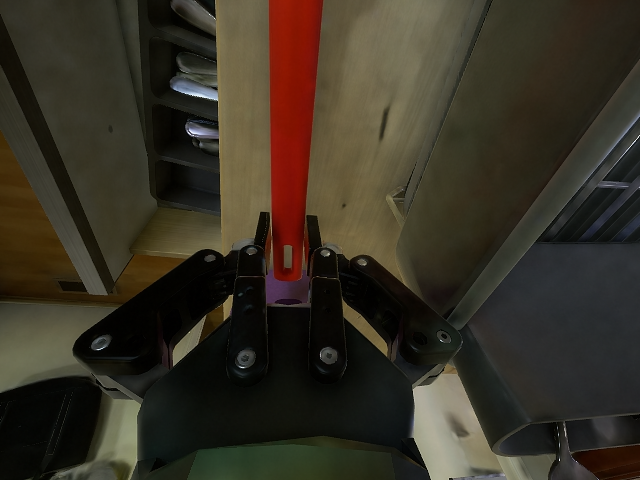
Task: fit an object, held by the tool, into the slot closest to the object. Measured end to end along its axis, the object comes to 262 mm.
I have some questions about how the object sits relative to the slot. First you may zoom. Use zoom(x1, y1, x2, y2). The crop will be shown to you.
zoom(230, 180, 410, 360)
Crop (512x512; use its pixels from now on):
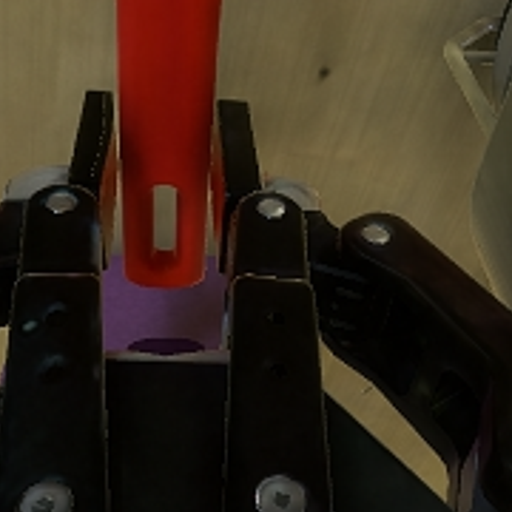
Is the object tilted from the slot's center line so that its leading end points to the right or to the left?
left
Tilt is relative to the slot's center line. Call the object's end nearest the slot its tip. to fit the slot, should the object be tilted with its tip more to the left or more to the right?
right
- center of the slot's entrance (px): (165, 351)
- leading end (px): (163, 280)
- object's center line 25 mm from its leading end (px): (166, 212)
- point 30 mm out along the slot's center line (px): (161, 284)
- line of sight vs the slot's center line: 36.4°
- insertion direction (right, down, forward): [-0.04, 0.77, 0.64]
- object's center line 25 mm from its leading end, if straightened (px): (160, 212)
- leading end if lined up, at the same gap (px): (161, 279)
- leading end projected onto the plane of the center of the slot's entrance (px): (167, 353)
